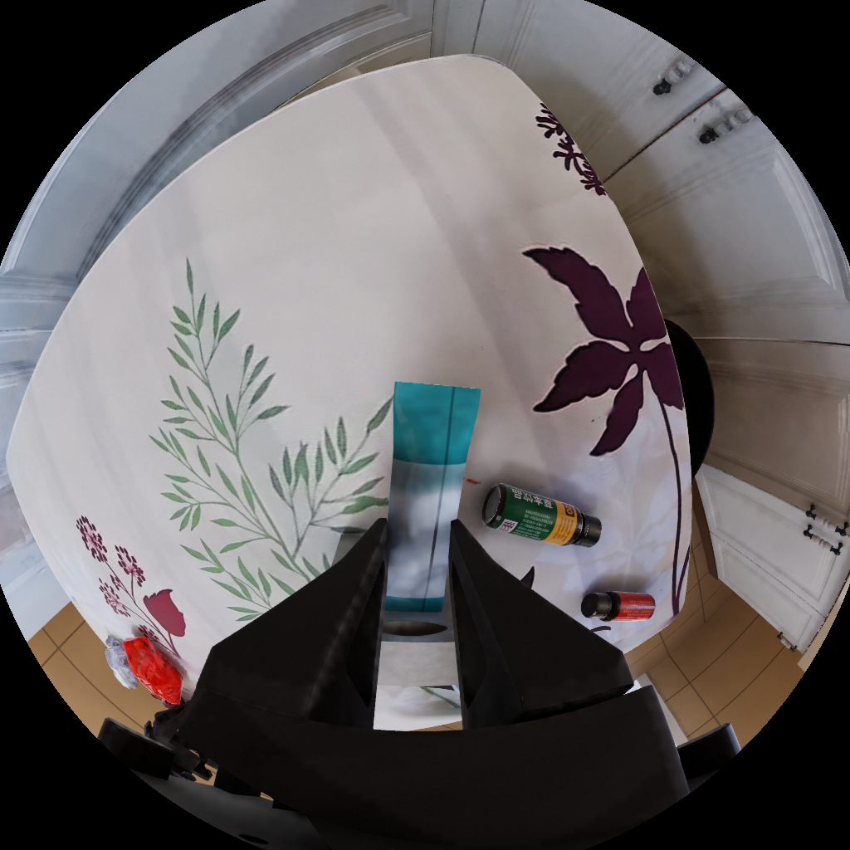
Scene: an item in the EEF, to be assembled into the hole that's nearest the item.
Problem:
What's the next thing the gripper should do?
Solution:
Swing the item's rear end 4° to the far side, pivoting on its leading end. Shift the item 10 mm to the near side. Then push it straight in.
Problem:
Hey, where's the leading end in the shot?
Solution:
(411, 611)
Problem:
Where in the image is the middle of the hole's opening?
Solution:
(409, 628)
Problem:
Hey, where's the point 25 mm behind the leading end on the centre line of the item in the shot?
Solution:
(416, 569)
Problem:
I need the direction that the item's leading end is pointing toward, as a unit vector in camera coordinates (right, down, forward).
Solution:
[-0.10, 0.96, 0.27]
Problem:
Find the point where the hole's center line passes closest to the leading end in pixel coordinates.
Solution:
(409, 627)
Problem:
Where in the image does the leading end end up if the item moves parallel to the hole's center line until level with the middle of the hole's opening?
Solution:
(411, 612)
